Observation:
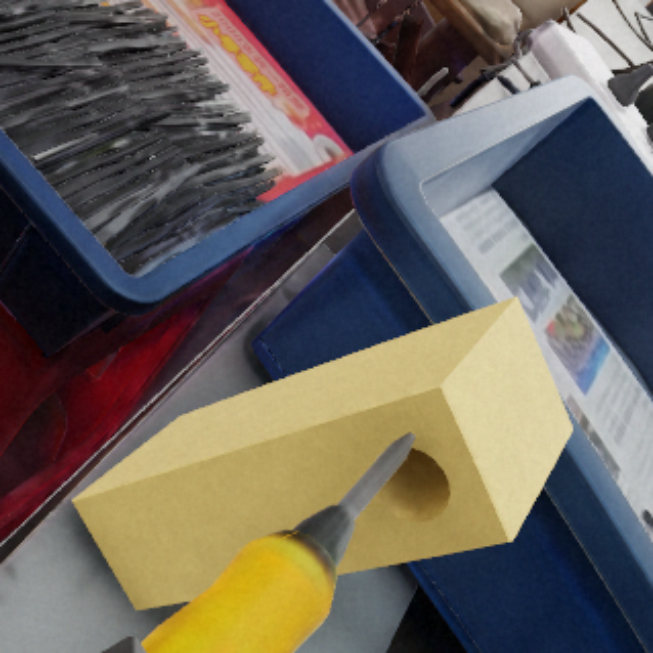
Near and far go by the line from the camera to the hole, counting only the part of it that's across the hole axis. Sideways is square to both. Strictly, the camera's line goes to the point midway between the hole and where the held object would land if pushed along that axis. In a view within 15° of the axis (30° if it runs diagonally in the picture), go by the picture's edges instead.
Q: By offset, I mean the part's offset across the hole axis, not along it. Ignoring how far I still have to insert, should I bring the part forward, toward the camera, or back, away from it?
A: I should bring it back.
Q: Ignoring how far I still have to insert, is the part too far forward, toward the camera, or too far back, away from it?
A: It's too far forward.
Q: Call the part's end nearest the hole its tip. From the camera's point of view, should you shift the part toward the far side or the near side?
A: The far side
